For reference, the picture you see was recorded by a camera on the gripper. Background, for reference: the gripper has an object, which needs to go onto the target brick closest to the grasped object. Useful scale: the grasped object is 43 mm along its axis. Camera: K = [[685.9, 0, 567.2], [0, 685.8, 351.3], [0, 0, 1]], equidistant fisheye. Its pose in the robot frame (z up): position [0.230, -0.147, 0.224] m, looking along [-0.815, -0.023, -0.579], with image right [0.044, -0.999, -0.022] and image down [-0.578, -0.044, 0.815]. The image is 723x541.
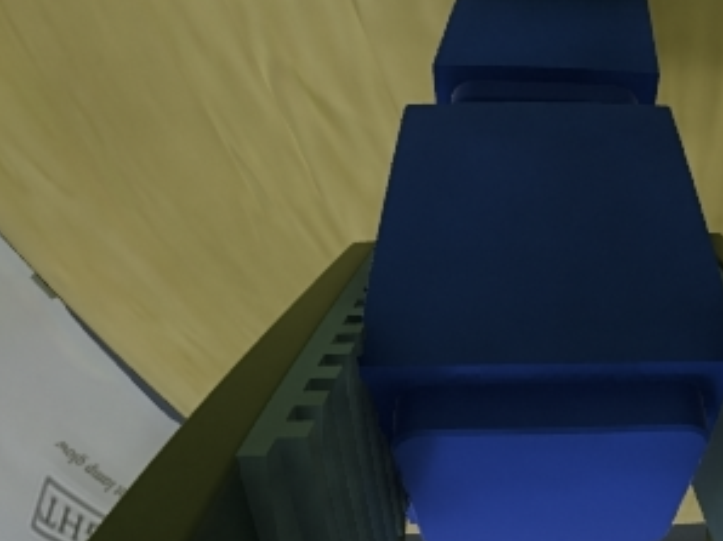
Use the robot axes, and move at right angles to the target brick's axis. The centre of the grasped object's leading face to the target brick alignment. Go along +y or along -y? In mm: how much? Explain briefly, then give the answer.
Move right ≈ 0.6 mm, along [-0.04, -1.00, 0.00]
Move to the far side ≈ 3.9 mm, along [-1.00, 0.04, 0.00]
y: 0.6 × -1.0 + 3.9 × 0.04 = -0.4 mm
Final answer: 0.4 mm -y
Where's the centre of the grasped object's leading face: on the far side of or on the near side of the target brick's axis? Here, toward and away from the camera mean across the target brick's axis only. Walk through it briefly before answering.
Leading end at (535, 202), target brick at (541, 174)
Gap along the axis ≈ 10.6 mm
Pushed straight on, it lands at (539, 153)
Its miss has a component of 20.5 px to the near side
Scale that way ≈ 5.23 px/mm
Offset = 20.5 / 5.23 = 3.9 mm
Final answer: Near side
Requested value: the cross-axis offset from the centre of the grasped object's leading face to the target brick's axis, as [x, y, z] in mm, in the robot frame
[-3.9, -0.4, 0.0]
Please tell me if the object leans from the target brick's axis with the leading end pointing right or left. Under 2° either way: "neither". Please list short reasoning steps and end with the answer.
Leading end at (535, 202)
30 mm back along its center line: (543, 388)
If it were straight, that would be at (520, 393)
The difference has a component of 21.8 px right
At about 9.43 px/mm, that's 21.8 / 9.43 = 2.3 mm
Its tail end leans asin(2.3 / 30) = 4° that way, so its leading end points left
Final answer: Left
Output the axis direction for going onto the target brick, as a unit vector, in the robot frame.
[0.00, 0.00, -1.00]
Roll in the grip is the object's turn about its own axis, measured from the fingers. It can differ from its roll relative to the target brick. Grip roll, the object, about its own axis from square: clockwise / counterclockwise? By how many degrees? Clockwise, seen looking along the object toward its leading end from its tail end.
1° clockwise
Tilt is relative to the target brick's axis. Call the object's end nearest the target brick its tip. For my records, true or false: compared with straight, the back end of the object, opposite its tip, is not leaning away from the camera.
True
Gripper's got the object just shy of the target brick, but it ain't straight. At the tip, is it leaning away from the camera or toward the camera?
Away
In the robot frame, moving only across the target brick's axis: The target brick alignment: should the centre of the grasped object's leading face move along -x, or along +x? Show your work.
Move right ≈ 0.6 mm, along [-0.04, -1.00, 0.00]
Move to the far side ≈ 3.9 mm, along [-1.00, 0.04, 0.00]
x: 0.6 × -0.04 + 3.9 × -1.0 = -3.9 mm
Final answer: -x
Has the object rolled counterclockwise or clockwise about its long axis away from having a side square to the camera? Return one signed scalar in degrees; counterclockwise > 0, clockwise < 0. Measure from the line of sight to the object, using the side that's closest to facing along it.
-3
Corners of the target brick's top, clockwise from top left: (444, 97), (643, 105), (623, 242), (457, 235)
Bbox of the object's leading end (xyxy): [404, 103, 670, 285]
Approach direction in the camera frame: [0.02, -0.81, 0.58]
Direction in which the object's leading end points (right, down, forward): [-0.06, -0.79, 0.60]
